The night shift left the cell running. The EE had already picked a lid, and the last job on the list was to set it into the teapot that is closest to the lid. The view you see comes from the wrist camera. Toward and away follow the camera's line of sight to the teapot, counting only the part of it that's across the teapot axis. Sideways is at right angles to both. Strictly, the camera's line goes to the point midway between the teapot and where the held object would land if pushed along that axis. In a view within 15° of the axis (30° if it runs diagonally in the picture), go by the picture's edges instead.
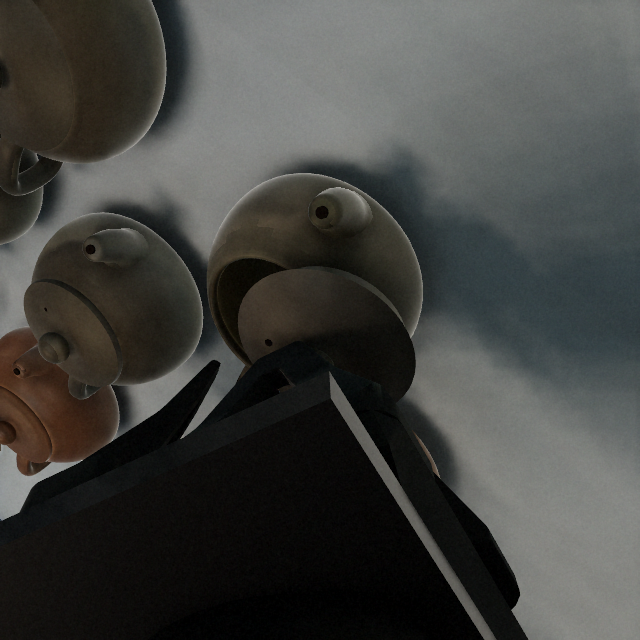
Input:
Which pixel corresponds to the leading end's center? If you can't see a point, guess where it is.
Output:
(333, 329)
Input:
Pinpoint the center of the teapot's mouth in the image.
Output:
(272, 323)
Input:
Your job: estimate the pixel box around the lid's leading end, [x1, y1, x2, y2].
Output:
[262, 264, 407, 386]
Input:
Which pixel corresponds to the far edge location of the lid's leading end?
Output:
(295, 366)
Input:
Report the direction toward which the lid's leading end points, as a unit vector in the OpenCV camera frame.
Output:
[0.34, -0.60, 0.72]
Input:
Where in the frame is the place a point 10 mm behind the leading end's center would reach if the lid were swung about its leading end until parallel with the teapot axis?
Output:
(315, 348)
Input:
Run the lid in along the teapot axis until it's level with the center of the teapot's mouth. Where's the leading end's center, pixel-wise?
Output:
(342, 318)
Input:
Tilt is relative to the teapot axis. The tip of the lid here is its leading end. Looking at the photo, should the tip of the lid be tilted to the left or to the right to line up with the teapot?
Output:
To the right.
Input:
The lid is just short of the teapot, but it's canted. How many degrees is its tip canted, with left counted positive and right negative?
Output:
+10°
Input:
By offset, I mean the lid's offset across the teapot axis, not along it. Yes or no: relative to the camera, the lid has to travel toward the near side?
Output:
No
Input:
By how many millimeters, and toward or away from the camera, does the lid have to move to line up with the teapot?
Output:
24 mm away from the camera.
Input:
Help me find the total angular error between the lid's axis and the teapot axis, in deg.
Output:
11
